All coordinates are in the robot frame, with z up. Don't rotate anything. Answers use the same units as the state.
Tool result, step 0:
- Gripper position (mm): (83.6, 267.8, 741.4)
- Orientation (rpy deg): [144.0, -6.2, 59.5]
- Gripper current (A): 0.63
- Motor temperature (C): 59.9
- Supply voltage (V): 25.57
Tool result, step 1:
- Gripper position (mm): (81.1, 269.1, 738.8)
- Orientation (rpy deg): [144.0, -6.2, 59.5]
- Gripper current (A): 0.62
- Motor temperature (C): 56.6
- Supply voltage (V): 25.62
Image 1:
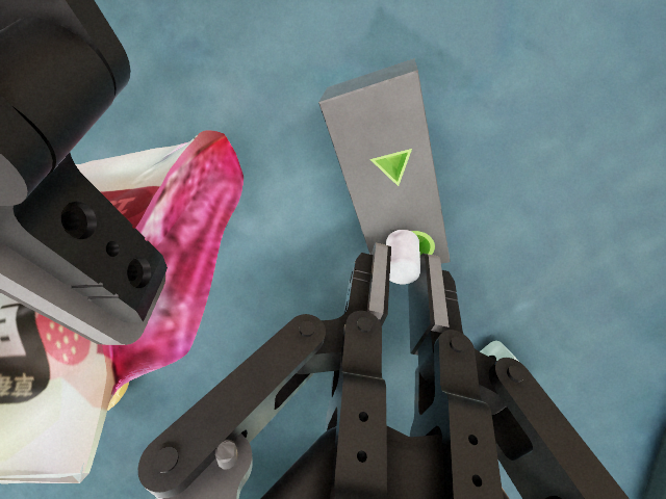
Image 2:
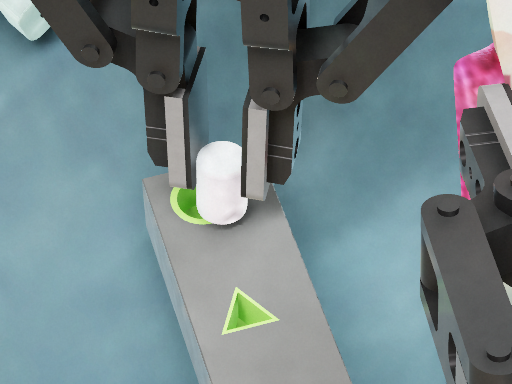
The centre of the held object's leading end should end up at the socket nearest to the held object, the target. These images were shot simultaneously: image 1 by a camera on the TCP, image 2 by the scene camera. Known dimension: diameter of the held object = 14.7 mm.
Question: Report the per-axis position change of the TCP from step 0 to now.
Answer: (-2.5, 1.3, -2.6)
